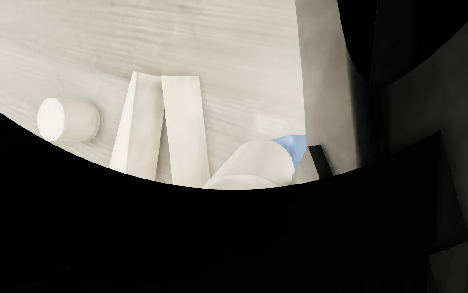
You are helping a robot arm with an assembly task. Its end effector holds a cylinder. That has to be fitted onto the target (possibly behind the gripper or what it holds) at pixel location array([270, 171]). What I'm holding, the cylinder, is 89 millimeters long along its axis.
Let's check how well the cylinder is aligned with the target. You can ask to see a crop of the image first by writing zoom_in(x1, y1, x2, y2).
zoom_in(150, 70, 320, 240)
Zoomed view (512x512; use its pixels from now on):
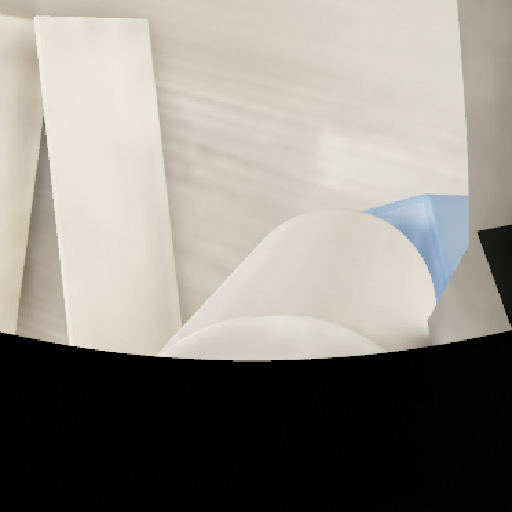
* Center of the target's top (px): [364, 305]
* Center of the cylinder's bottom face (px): [336, 305]
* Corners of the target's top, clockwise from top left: [265, 236], [429, 190], [472, 380], [303, 413]
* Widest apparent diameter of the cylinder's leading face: 198 px
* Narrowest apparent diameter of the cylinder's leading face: 193 px
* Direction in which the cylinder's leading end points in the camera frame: [0.12, -0.11, 0.99]
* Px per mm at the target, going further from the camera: 5.8
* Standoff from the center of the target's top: 0.0099 m
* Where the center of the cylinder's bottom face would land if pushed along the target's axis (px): [365, 302]
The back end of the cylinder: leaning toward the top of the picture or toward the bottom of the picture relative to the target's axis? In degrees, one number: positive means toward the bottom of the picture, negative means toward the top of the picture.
9
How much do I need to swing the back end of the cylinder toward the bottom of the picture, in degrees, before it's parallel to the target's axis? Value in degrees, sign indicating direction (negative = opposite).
-9
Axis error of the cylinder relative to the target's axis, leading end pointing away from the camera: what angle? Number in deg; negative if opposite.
23
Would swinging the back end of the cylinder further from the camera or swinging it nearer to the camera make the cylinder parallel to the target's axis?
Further
